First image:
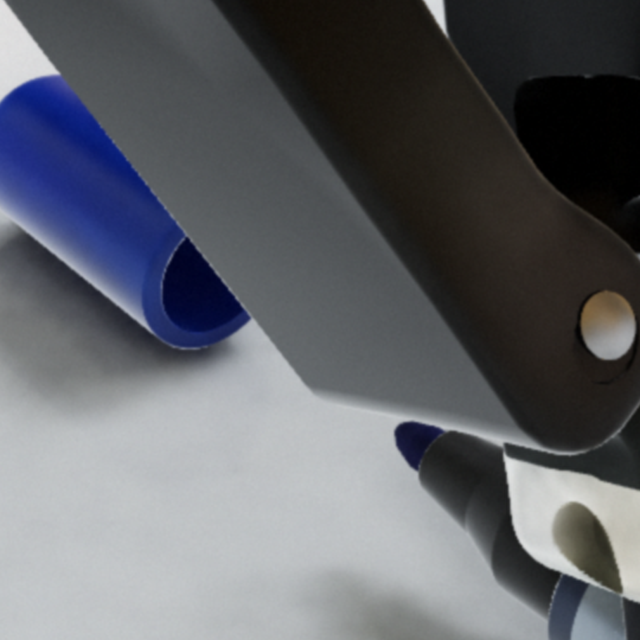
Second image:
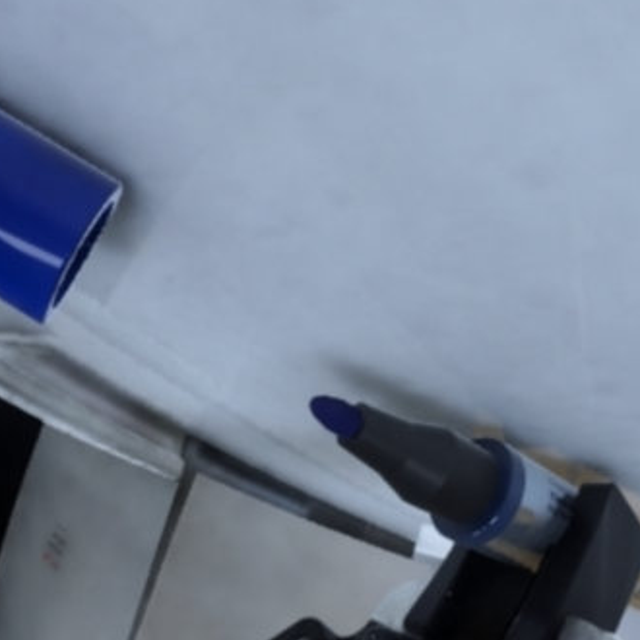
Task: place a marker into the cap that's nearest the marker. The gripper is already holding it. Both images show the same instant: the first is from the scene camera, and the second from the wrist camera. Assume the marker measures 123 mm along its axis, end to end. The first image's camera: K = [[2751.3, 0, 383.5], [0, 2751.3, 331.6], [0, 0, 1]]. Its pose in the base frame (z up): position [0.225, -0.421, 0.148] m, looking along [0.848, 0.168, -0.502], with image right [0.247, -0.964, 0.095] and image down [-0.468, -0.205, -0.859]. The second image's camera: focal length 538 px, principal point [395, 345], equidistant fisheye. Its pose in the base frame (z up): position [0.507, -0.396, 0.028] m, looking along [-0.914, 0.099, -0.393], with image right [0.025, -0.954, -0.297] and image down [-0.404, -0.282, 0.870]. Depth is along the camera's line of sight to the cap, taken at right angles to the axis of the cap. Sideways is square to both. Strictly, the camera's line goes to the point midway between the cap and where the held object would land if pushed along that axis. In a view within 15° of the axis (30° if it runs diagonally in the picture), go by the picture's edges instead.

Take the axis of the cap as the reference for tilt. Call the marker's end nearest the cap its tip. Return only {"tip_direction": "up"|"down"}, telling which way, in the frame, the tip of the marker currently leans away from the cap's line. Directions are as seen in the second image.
{"tip_direction": "up"}
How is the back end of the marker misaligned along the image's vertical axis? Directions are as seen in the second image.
Tilted down
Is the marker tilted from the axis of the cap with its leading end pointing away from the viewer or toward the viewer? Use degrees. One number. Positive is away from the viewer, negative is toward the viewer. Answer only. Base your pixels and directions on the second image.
0
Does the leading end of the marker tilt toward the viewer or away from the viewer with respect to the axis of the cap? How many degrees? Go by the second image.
0°
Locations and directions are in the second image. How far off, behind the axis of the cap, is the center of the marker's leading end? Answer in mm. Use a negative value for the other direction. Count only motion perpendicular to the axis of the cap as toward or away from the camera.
3.0
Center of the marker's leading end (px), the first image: [398, 428]
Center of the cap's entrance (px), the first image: [216, 273]
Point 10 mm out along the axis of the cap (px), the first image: [274, 316]
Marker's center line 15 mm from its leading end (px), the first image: [503, 501]
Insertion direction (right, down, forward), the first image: [-0.62, -0.44, 0.64]
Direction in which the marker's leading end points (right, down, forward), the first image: [-0.62, -0.41, 0.66]
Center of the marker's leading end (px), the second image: [310, 400]
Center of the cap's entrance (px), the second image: [82, 254]
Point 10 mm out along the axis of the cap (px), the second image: [156, 298]
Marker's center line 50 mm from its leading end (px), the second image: [535, 521]
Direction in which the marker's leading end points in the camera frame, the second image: [-0.74, -0.50, -0.46]
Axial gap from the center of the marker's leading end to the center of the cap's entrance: 33.9 mm
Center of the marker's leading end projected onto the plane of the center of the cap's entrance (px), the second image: [76, 270]
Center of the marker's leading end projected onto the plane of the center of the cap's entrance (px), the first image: [189, 273]
